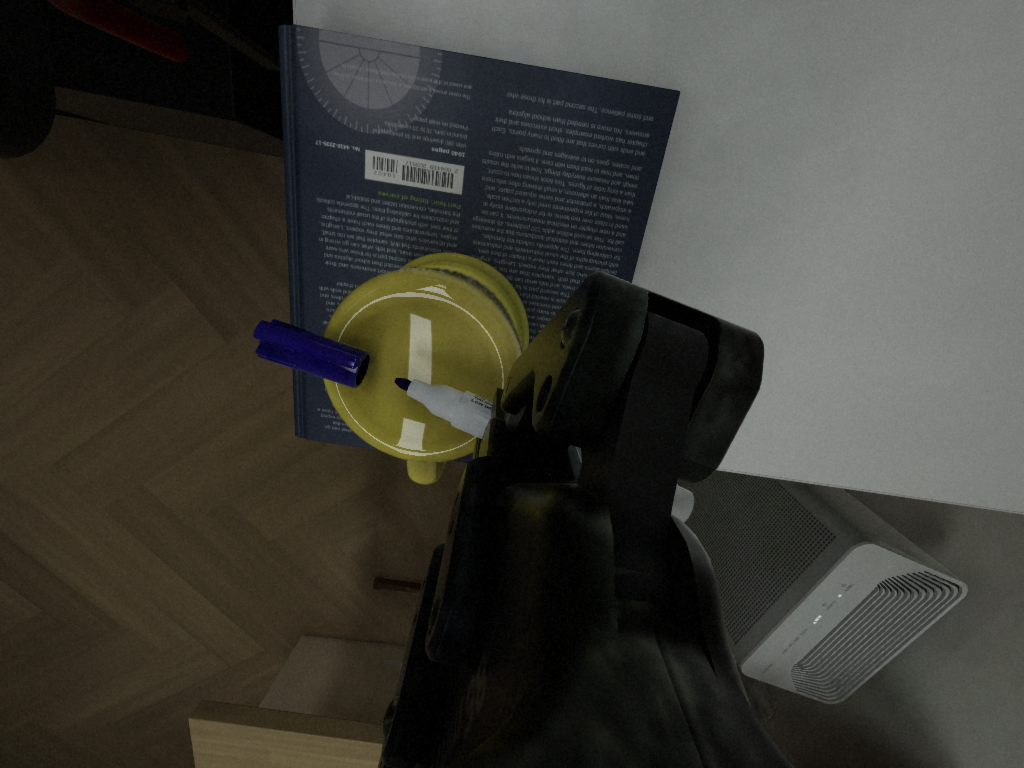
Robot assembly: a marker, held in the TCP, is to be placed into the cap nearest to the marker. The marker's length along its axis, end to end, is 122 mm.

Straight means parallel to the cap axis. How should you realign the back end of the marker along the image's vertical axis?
Tilt it up
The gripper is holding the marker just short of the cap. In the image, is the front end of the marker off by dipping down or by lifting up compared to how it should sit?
up
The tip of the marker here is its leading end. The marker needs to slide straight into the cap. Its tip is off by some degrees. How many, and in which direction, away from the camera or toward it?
11 degrees, away from the camera.
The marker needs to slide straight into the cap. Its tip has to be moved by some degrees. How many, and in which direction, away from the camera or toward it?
11 degrees, toward the camera.
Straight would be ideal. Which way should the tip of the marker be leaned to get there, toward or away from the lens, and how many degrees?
Toward the lens, 11°
